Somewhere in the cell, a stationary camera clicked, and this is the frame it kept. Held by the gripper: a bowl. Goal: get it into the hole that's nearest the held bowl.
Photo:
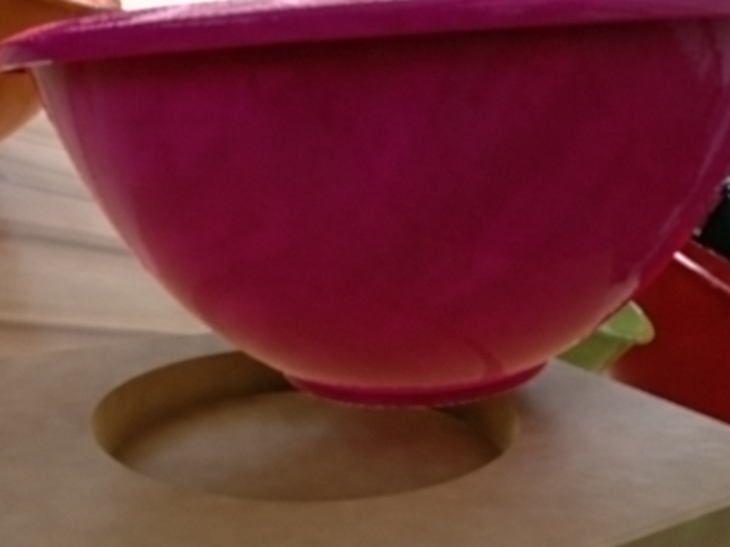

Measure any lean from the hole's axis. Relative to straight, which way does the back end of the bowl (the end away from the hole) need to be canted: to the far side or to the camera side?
Far side
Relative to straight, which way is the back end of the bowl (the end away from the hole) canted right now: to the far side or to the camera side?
Camera side
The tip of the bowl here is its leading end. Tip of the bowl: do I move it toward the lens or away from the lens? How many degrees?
Toward the lens, 1.7°
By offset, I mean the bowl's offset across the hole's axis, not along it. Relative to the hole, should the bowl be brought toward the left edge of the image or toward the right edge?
It should be brought toward the left edge.
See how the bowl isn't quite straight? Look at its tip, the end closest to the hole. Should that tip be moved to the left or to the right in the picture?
Left
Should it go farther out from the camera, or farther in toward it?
Farther in toward the camera, 16.6 mm.
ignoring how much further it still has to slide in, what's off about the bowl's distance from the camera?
it's too far
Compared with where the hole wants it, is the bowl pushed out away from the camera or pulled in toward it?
Pushed out
